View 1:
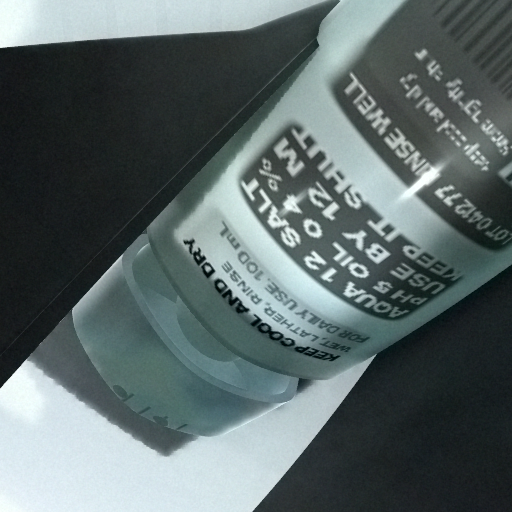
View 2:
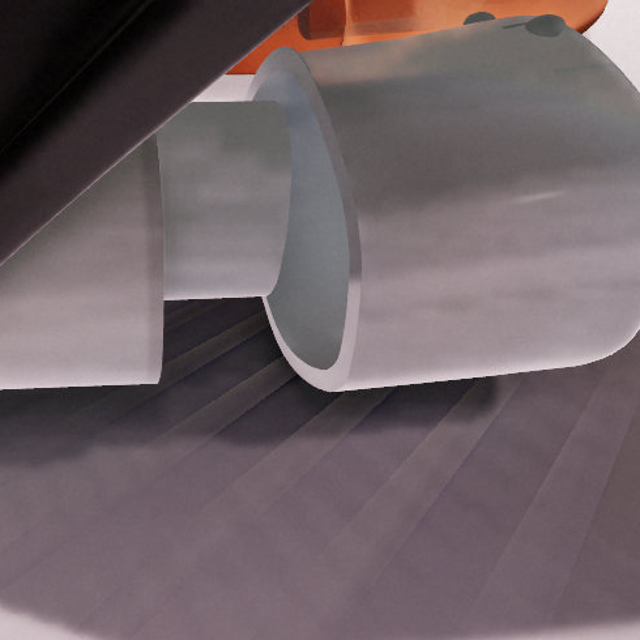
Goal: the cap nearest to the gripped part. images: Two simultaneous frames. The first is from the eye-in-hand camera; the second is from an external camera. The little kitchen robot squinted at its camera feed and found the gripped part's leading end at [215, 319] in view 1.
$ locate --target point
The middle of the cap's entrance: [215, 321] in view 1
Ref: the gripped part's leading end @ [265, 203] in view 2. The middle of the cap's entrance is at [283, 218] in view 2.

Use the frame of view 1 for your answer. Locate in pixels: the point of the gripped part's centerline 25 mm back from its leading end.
[299, 255]

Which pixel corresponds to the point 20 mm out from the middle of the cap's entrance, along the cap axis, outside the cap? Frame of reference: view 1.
[283, 269]

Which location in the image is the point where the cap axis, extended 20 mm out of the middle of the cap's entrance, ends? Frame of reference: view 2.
[92, 243]

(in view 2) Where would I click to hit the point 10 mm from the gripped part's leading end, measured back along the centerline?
[165, 207]

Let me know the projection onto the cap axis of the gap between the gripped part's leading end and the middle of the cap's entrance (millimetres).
2

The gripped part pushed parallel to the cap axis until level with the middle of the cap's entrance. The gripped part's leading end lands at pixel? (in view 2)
[287, 200]

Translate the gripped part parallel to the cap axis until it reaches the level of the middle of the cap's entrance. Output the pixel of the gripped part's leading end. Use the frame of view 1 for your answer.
[208, 324]

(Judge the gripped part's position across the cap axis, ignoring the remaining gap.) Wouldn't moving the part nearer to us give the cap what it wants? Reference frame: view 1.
No

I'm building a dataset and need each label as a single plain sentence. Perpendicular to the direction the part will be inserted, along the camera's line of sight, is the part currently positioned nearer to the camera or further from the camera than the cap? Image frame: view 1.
It is positioned nearer to the camera.

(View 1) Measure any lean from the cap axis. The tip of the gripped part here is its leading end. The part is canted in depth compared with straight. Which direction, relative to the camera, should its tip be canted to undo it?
Toward the camera

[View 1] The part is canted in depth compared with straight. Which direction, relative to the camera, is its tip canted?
Away from the camera
